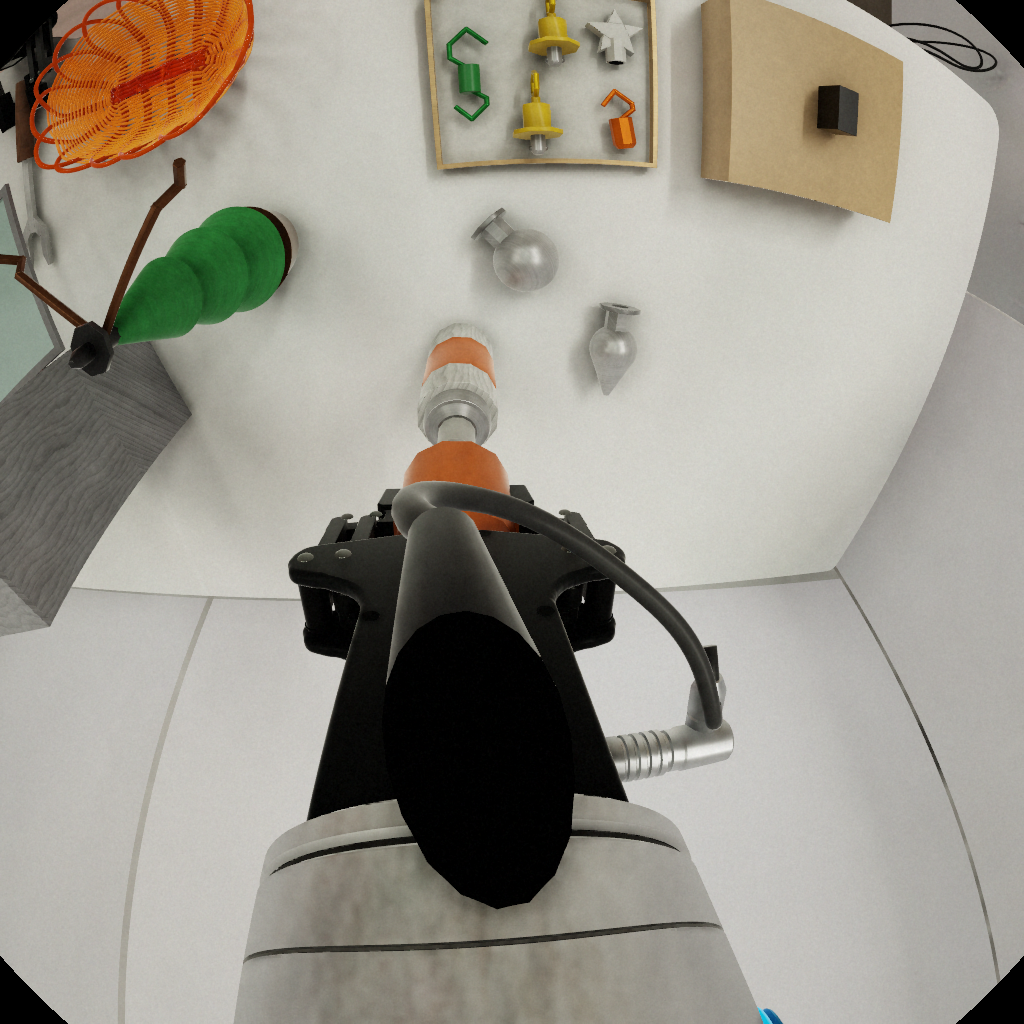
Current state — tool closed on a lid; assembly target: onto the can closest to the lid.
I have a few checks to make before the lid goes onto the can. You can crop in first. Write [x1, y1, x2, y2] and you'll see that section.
[370, 360, 540, 530]
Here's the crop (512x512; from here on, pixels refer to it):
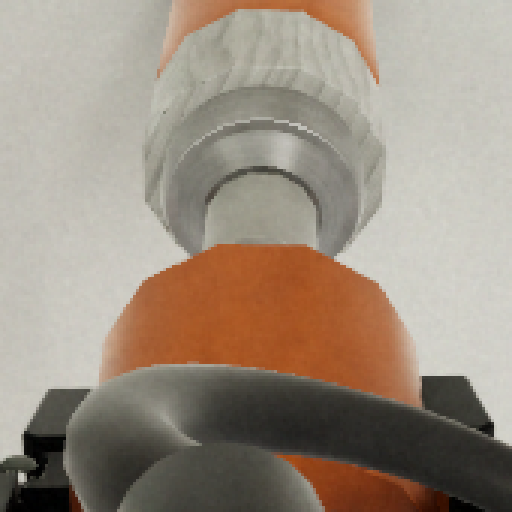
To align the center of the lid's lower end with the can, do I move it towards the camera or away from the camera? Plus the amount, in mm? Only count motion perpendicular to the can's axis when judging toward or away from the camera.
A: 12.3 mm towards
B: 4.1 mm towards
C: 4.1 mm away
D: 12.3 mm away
C
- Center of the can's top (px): [258, 286]
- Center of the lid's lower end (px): [259, 372]
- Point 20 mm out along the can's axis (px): [255, 365]
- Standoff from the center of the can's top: 26.6 mm
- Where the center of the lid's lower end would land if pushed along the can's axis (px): [262, 264]
